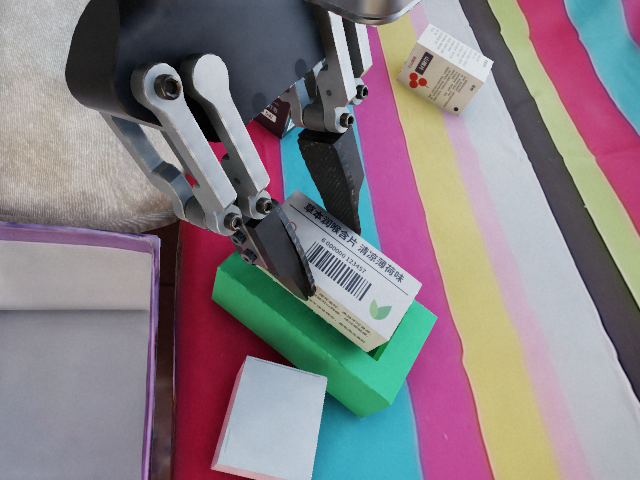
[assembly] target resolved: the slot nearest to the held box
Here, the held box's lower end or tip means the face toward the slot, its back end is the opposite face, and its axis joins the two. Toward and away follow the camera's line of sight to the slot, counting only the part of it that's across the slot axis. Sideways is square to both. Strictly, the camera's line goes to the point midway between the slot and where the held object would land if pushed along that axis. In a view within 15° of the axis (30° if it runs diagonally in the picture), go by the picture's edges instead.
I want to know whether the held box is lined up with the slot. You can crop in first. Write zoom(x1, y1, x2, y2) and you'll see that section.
zoom(210, 150, 490, 430)
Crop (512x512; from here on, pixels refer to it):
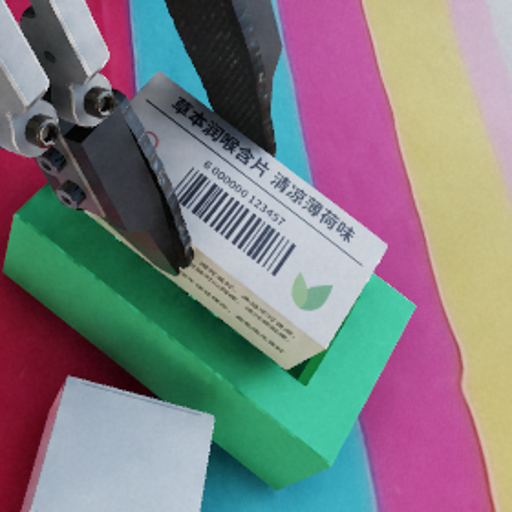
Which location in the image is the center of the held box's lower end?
(209, 238)
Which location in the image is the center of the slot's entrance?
(228, 256)
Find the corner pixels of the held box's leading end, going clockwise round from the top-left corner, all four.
(140, 117), (346, 276), (286, 371), (64, 198)
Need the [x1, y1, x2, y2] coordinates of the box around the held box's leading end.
[64, 117, 346, 371]
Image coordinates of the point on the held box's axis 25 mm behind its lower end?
(236, 203)
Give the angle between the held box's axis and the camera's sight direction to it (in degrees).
25°
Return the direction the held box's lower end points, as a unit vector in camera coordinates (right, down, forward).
[-0.25, 0.43, 0.87]
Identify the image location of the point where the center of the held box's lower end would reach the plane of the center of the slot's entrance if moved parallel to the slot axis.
(202, 248)
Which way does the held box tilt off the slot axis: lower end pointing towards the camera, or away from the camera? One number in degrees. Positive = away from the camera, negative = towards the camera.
6
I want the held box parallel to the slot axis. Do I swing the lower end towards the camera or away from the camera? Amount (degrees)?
towards, 6°
